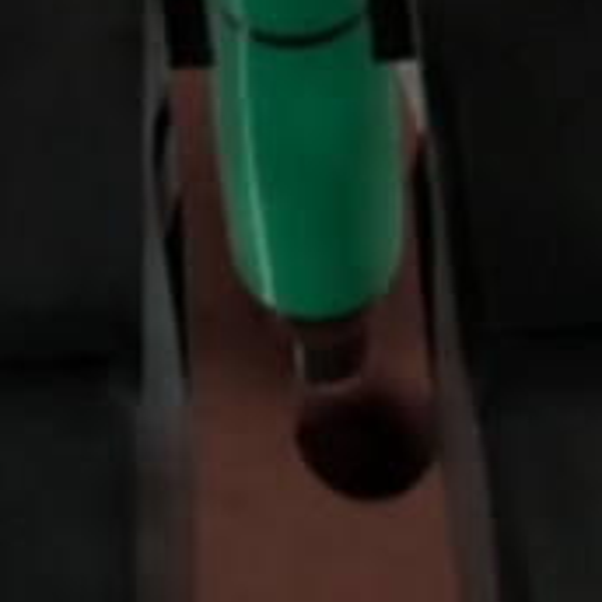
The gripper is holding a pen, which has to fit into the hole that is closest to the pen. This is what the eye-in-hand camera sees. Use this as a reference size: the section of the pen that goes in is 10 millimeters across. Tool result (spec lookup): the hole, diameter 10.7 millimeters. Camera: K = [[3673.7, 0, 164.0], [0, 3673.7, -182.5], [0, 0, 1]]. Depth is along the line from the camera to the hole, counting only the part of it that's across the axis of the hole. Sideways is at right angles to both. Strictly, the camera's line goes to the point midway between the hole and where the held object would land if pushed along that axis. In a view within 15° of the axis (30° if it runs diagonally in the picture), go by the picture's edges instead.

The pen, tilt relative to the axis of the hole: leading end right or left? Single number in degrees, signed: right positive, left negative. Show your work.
Leading end at (325, 349)
30 mm back along its center line: (309, 154)
If it were straight, that would be at (398, 194)
The difference has a component of 97.5 px left
At about 15.38 px/mm, that's 97.5 / 15.38 = 6.3 mm
Its back end leans asin(6.3 / 30) = 12° that way, so its leading end points right
So: 12
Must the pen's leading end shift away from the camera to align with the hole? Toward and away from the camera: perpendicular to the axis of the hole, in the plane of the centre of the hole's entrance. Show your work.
Leading end at (325, 349), hole at (367, 429)
Gap along the axis ≈ 3.4 mm
Pushed straight in, it lands at (317, 365)
Its miss has a component of 33.7 px away from the camera
Scale that way ≈ 12.89 px/mm
Offset = 33.7 / 12.89 = 2.6 mm
So: No
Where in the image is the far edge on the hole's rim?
(397, 367)
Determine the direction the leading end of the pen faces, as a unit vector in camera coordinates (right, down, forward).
[0.07, 0.55, 0.83]
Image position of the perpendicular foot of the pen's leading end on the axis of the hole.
(375, 413)
